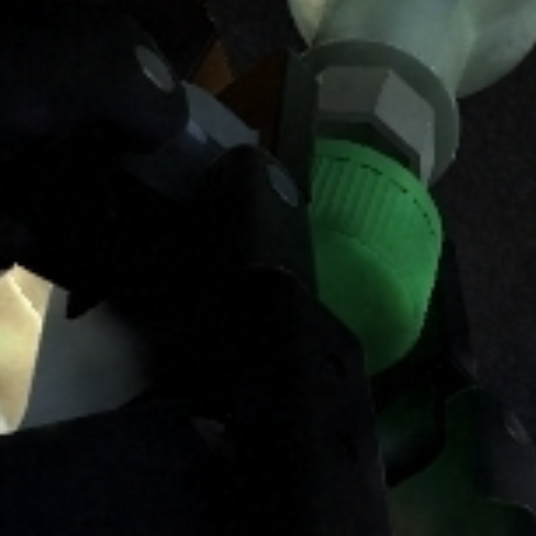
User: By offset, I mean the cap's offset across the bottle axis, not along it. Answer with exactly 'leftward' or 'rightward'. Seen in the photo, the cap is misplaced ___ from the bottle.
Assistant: rightward
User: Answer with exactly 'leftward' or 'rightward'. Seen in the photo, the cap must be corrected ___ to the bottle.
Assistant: leftward
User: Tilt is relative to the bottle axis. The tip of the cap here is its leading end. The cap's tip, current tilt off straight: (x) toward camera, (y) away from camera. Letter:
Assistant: x
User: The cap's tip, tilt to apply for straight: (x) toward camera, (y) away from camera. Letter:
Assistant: y
